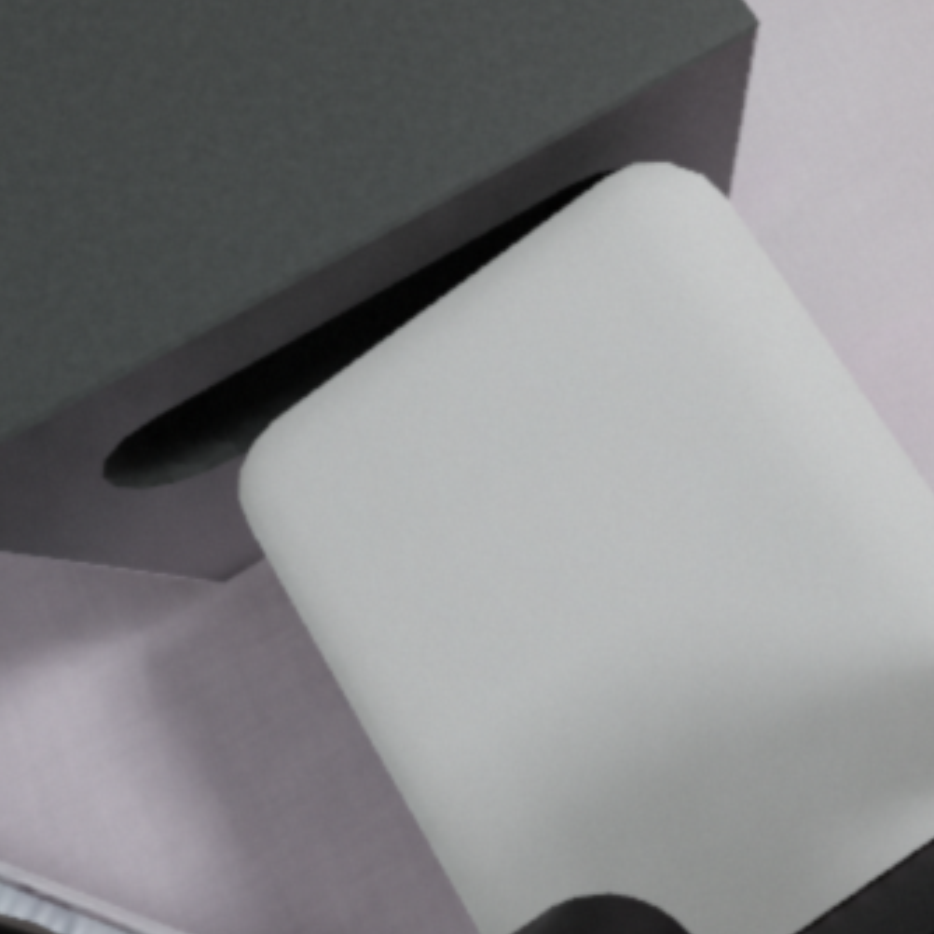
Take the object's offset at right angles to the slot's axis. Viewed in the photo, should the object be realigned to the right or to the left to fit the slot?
Left

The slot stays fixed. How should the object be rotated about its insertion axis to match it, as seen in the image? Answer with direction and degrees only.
clockwise 18.6 degrees

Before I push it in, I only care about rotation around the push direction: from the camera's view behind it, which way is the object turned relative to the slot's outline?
Counterclockwise

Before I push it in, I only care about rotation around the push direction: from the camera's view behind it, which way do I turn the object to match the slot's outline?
Clockwise

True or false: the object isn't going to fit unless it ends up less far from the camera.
False
